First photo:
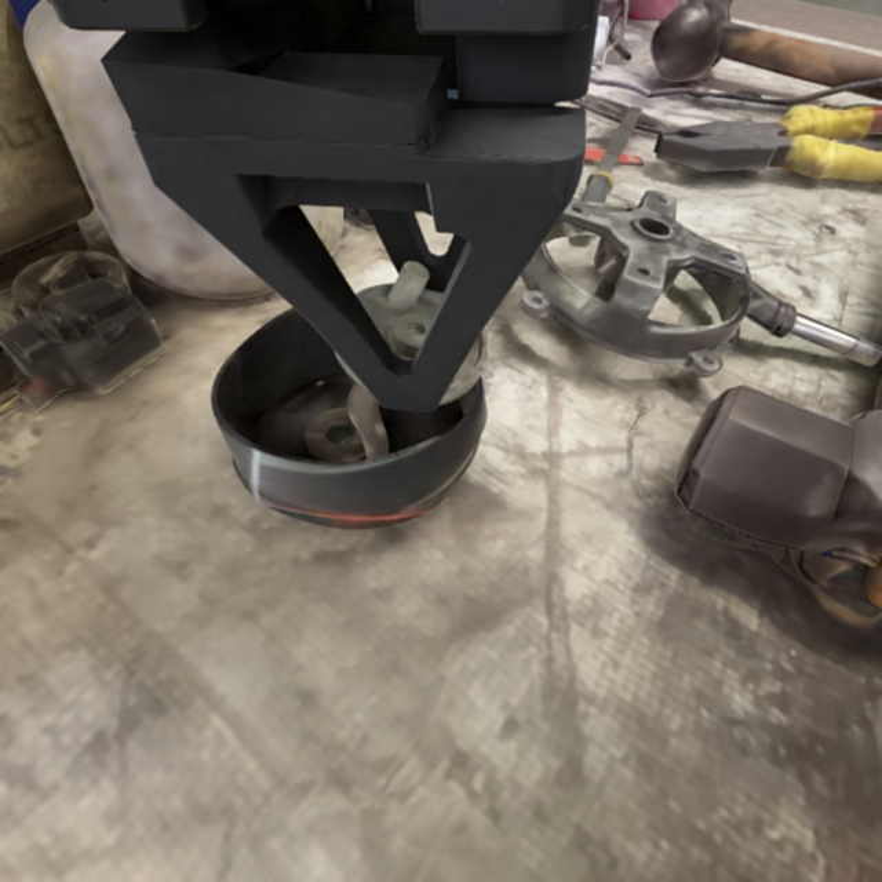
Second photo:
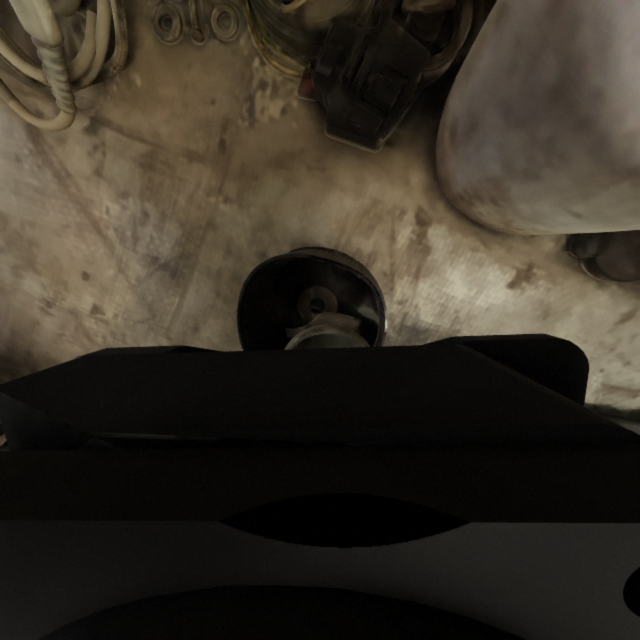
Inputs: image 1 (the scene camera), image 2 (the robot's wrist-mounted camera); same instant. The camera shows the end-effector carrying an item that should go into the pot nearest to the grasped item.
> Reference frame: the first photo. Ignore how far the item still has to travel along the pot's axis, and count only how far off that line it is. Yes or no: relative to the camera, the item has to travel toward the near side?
Yes

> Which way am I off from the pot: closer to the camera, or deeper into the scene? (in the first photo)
Deeper into the scene.

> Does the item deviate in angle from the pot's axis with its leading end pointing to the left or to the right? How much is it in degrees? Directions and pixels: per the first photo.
9 deg left

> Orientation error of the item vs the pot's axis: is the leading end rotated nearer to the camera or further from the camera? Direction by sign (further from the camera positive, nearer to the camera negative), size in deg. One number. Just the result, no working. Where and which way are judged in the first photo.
4

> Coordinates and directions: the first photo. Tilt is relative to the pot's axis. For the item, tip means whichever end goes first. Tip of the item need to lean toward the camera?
Yes

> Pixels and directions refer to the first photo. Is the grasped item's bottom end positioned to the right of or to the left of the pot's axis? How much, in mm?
17.6 mm right

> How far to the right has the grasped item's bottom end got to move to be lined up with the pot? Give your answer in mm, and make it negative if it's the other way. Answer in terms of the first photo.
-17.6
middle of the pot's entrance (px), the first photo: (350, 374)
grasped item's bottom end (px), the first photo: (411, 348)
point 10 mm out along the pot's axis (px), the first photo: (347, 346)
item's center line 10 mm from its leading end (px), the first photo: (417, 322)
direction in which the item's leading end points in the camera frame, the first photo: [-0.20, 0.60, 0.77]
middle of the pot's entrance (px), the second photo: (307, 332)
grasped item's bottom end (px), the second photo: (327, 366)
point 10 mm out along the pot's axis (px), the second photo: (305, 338)
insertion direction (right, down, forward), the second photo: [0.04, -0.24, 0.97]
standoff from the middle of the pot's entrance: 4.6 mm
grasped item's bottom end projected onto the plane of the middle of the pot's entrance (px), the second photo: (327, 362)
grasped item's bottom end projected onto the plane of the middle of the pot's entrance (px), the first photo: (411, 361)

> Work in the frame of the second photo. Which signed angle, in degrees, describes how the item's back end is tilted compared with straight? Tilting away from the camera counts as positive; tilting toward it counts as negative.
+10°

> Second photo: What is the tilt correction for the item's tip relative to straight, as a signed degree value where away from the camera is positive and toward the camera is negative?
+10°
